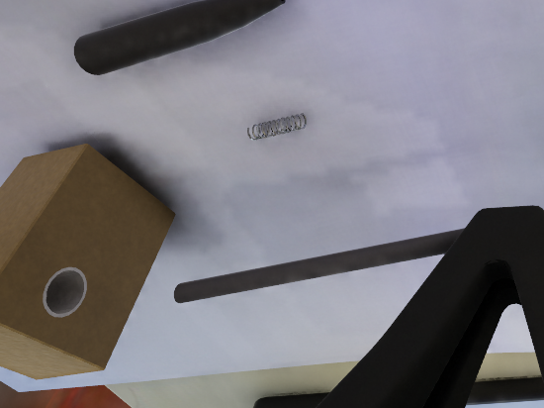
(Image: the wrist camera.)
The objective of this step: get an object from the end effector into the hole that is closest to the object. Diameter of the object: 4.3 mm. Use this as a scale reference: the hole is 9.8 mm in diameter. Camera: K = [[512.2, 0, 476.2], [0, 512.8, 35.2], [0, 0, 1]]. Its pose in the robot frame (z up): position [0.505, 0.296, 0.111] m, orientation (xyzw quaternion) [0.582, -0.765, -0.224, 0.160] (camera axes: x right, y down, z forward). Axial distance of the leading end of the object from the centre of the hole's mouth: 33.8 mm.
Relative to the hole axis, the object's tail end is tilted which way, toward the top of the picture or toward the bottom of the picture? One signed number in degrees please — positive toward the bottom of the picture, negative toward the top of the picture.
-1.2
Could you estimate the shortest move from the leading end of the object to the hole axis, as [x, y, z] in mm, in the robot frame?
[2.4, 0.0, -4.0]
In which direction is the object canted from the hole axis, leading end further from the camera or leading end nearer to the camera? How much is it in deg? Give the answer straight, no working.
nearer, 0.3°
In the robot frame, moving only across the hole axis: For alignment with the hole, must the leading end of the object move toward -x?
no
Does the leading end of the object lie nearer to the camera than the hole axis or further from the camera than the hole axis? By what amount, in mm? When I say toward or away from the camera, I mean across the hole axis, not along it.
nearer, 1 mm
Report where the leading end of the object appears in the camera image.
(180, 293)
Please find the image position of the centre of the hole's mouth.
(65, 291)
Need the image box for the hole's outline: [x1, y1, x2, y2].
[46, 270, 84, 313]
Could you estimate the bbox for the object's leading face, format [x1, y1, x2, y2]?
[173, 282, 187, 303]
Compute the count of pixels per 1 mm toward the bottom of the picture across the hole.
4.4
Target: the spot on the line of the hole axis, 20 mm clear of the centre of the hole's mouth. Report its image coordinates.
(134, 279)
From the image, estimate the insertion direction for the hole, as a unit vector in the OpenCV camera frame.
[-0.96, 0.22, 0.16]
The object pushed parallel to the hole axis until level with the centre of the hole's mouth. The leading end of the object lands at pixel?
(61, 312)
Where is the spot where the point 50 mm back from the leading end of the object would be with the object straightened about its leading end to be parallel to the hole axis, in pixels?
(378, 260)
